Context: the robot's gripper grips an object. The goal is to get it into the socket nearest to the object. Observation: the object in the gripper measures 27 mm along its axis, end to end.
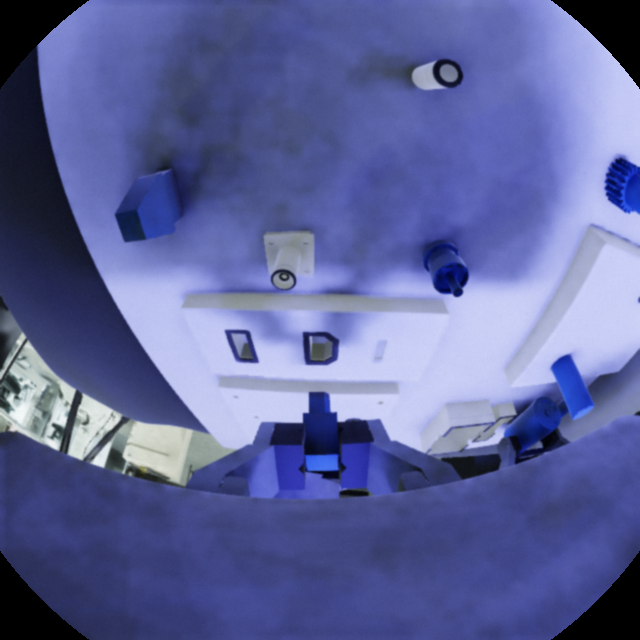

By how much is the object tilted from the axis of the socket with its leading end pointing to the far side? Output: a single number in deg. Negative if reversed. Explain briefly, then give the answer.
If it were straight, the object would be seen about 62° from end-on
It's seen about 61° from end-on
Its rear end leans 62 - 61 = 1° to the near side, so its leading end points to the far side
Answer: +1

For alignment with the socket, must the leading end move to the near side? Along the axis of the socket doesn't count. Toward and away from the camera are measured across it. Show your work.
Leading end at (319, 402), socket at (320, 350)
Gap along the axis ≈ 24.2 mm
Pushed straight in, it lands at (321, 356)
Its miss has a component of 6.0 px to the far side
Scale that way ≈ 1.33 px/mm
Offset = 6.0 / 1.33 = 4.5 mm
Answer: Yes

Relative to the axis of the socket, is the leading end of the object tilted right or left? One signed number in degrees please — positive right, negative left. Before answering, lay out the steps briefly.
Leading end at (319, 402)
20 mm back along its center line: (321, 446)
If it were straight, that would be at (317, 447)
The difference has a component of 3.8 px right
At about 2.65 px/mm, that's 3.8 / 2.65 = 1.4 mm
Its rear end leans asin(1.4 / 20) = 4° that way, so its leading end points left
Answer: -4
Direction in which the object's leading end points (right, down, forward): [-0.03, -0.68, 0.73]
